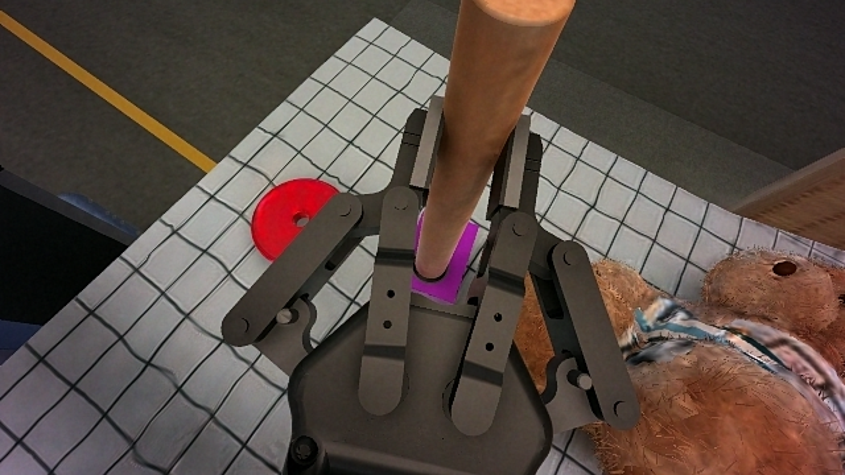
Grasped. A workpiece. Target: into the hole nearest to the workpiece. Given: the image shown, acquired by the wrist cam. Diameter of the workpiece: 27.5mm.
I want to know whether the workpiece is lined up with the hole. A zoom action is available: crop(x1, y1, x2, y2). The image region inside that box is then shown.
crop(350, 180, 490, 320)
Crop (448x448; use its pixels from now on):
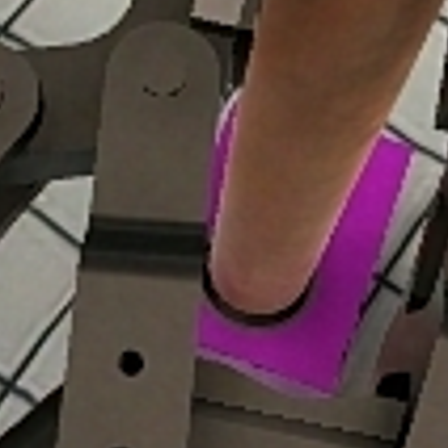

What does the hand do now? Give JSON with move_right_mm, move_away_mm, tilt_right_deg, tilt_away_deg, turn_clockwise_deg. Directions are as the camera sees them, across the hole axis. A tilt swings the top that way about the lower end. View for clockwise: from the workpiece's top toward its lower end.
{"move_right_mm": 0.0, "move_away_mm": -0.4, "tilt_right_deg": -1, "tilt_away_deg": 0, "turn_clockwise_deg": 0}
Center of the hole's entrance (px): (257, 271)
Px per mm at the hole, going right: 3.6
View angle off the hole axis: 17.8 deg
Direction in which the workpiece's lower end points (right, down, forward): [-0.07, 0.36, 0.93]
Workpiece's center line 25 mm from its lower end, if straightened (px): (266, 238)
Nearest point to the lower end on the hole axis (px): (258, 268)
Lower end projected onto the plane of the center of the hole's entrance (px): (257, 270)
